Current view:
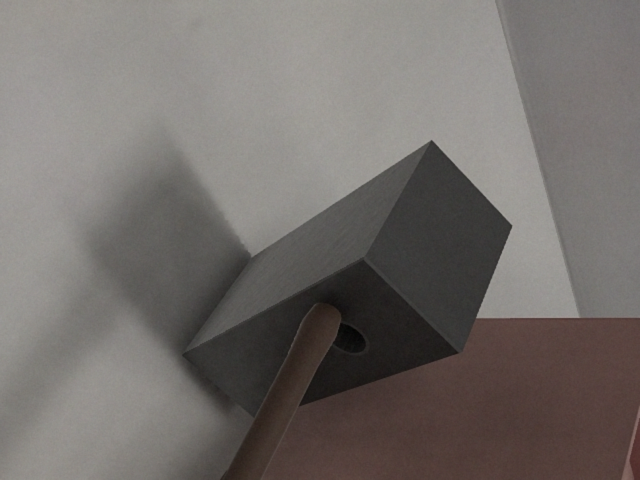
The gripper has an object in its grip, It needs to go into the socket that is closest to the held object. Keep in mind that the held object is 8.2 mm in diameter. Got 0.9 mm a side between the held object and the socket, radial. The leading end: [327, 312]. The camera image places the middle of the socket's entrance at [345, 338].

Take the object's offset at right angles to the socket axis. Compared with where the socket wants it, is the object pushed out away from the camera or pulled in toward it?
Pulled in
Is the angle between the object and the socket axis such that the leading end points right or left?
left
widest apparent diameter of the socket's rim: 43 px
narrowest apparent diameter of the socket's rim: 24 px
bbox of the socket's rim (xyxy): [326, 322, 365, 352]
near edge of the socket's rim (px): [352, 327]
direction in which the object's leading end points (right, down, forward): [0.39, -0.68, 0.63]
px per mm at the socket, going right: 4.3
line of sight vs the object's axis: 56°
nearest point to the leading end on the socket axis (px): [343, 342]
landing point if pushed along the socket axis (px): [329, 308]
